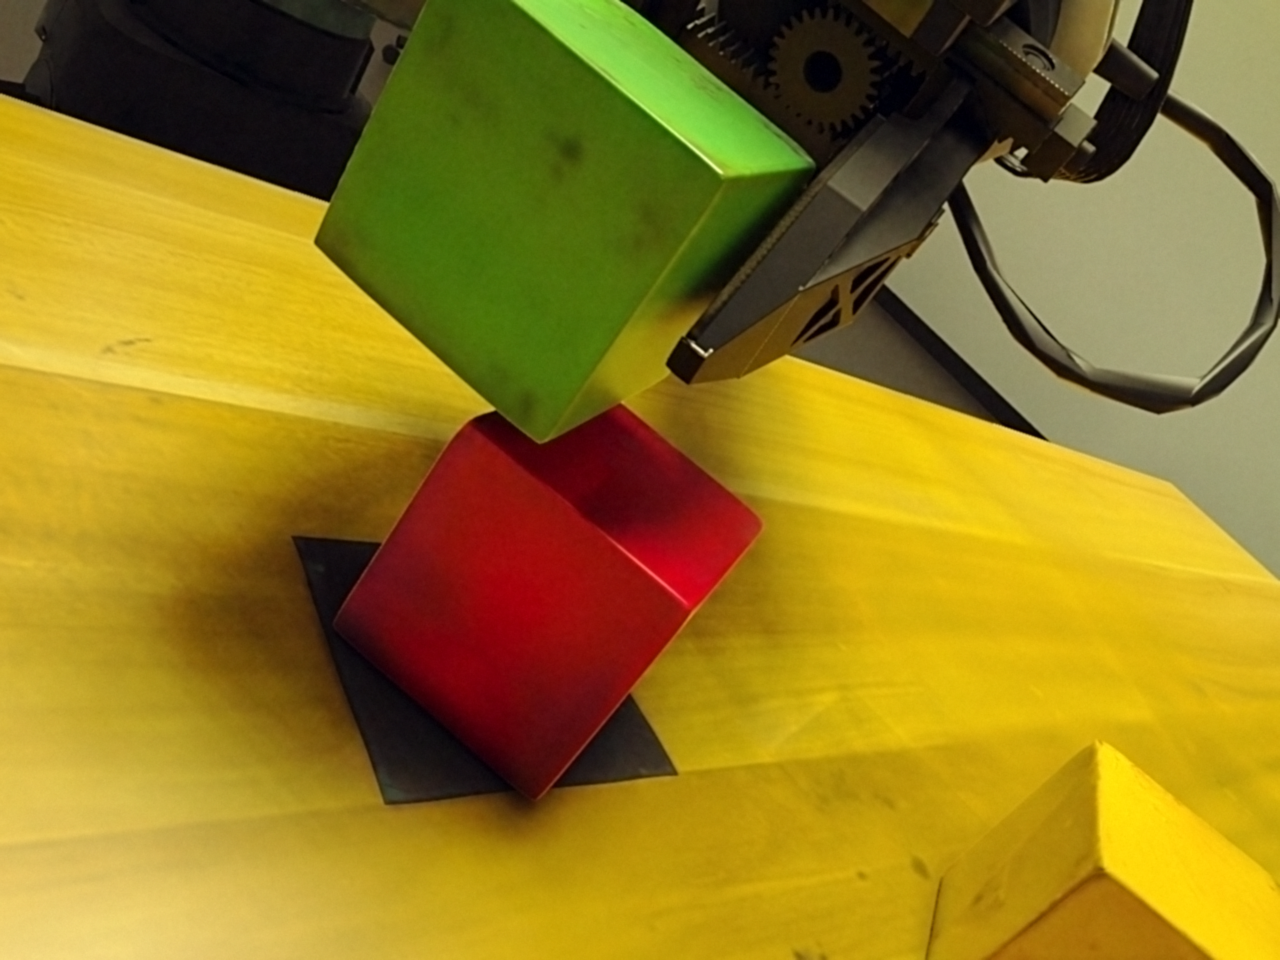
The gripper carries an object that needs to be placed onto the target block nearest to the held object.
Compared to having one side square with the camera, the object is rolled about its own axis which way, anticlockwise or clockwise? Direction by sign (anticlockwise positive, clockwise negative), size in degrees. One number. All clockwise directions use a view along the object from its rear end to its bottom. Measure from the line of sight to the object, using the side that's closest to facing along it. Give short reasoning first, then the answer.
Across its bottom, its midline runs from [402, 230] to [609, 410]
Square to the camera, that would run from [377, 240] to [623, 393]
So it's rolled about 21° clockwise
So: -21
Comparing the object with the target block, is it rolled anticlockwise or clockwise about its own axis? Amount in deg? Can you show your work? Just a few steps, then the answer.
Across its bottom, its midline runs from [402, 230] to [609, 410]
Matched to the target block, that would run from [400, 230] to [610, 410]
So it's rolled about 1° clockwise
So: 1° clockwise
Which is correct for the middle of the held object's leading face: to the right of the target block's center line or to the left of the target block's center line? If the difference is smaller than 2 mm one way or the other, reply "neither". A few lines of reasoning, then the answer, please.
Bottom at [504, 318], target block at [631, 472]
Gap along the axis ≈ 7.9 mm
Pushed straight on, it lands at [476, 363]
Its miss has a component of 189.8 px to the left
Scale that way ≈ 7.08 px/mm
Offset = 189.8 / 7.08 = 26.8 mm
So: left
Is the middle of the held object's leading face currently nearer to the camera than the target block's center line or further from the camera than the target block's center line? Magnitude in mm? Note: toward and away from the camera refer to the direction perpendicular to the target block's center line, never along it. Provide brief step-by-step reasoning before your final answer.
Bottom at [504, 318], target block at [631, 472]
Gap along the axis ≈ 7.9 mm
Pushed straight on, it lands at [476, 363]
Its miss has a component of 4.2 px further from the camera
Scale that way ≈ 2.95 px/mm
Offset = 4.2 / 2.95 = 1.4 mm
So: 1.4 mm further
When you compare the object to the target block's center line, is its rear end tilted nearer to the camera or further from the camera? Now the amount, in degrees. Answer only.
4° nearer
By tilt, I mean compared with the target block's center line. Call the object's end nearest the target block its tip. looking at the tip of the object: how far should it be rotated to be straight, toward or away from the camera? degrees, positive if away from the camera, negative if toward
-4°
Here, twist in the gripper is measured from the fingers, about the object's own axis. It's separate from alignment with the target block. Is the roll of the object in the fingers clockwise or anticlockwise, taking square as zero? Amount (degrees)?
3° clockwise
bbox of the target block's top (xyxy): [459, 365, 772, 613]
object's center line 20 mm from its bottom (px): [576, 199]
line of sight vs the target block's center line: 65°
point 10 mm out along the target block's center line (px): [670, 419]
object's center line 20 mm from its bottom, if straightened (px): [578, 197]
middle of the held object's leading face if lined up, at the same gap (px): [662, 431]
